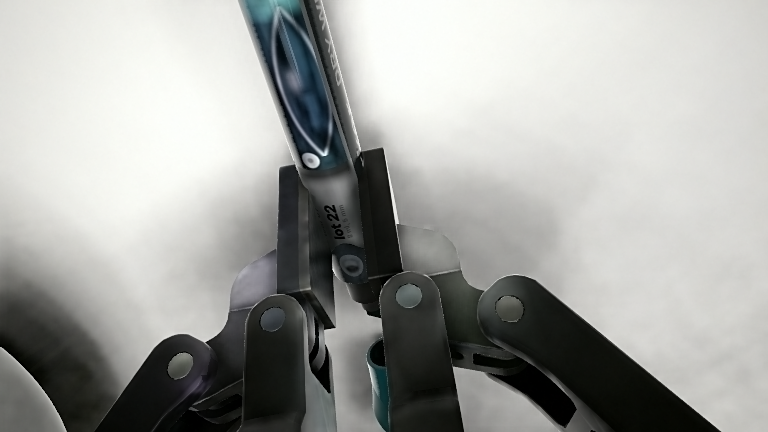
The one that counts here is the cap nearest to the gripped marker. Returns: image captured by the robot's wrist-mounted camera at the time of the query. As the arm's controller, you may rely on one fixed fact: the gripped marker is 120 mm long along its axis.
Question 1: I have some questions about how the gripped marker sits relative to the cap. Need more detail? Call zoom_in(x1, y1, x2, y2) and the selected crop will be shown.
zoom_in(260, 170, 460, 370)
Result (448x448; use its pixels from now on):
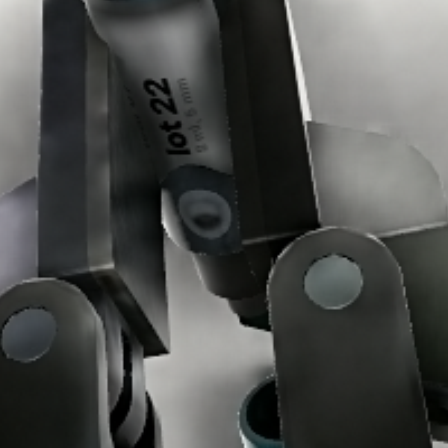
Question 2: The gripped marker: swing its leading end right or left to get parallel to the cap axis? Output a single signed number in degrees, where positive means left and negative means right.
-1
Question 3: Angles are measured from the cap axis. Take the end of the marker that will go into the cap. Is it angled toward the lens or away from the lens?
Away from the lens
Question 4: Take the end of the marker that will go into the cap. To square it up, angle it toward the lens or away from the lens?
Toward the lens
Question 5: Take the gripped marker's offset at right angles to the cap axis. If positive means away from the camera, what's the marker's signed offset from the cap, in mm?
-2.3 mm
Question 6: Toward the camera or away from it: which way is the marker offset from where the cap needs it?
Toward
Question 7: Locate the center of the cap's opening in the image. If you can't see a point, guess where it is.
(289,406)
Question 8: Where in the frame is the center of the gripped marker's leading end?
(266,323)
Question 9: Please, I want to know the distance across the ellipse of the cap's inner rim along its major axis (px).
90 px
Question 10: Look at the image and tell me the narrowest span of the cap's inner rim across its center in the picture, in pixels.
62 px
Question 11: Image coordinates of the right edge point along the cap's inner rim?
(331,391)
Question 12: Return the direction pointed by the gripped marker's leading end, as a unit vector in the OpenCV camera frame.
[0.18, 0.75, 0.64]
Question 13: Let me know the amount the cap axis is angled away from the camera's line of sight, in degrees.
47°
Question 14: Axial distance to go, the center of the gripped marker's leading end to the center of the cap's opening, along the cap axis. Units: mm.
18.2 mm
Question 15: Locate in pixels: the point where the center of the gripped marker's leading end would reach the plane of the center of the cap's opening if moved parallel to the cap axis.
(296,415)
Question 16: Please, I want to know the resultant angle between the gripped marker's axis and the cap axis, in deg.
12°
